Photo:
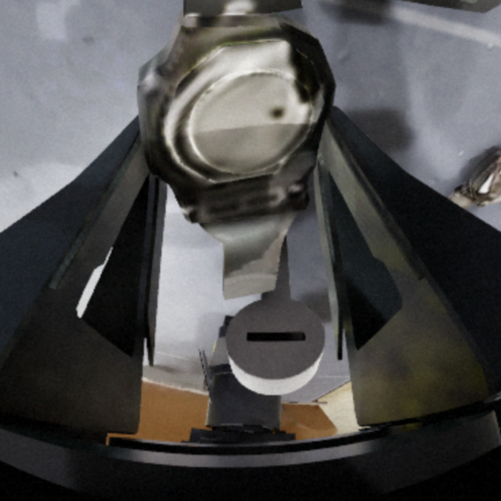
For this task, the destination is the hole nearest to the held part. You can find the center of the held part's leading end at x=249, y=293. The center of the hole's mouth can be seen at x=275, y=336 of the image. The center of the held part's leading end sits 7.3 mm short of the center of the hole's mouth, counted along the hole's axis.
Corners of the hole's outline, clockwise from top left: x=246, y=332, x=305, y=331, x=305, y=340, x=245, y=341
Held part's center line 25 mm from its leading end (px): x=247, y=263
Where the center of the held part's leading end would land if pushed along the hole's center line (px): x=250, y=301
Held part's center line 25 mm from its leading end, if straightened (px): x=246, y=262
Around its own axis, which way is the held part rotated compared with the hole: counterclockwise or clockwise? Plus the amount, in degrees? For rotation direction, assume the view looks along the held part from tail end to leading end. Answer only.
17.2° counterclockwise
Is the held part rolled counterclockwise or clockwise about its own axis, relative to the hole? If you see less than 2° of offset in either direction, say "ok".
Counterclockwise
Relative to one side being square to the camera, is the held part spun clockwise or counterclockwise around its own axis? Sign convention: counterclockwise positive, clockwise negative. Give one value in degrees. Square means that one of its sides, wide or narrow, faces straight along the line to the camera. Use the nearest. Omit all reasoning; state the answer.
11.2
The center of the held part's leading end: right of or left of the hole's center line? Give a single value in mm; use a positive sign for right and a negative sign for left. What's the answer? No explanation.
-9.5
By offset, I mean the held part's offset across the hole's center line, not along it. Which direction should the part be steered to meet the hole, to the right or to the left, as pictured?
It should be steered to the right.
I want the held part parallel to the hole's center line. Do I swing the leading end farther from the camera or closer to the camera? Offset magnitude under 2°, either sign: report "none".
none
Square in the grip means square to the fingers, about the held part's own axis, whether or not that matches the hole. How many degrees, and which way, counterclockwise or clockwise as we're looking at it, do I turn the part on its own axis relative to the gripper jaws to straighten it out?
12.4 degrees clockwise
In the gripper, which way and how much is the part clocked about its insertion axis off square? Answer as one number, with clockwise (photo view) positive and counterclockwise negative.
-12.4°
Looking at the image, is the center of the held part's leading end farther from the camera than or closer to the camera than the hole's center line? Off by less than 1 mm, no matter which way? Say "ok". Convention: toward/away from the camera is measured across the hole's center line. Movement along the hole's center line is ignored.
Farther
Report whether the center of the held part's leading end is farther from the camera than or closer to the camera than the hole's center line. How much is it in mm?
17.3 mm farther
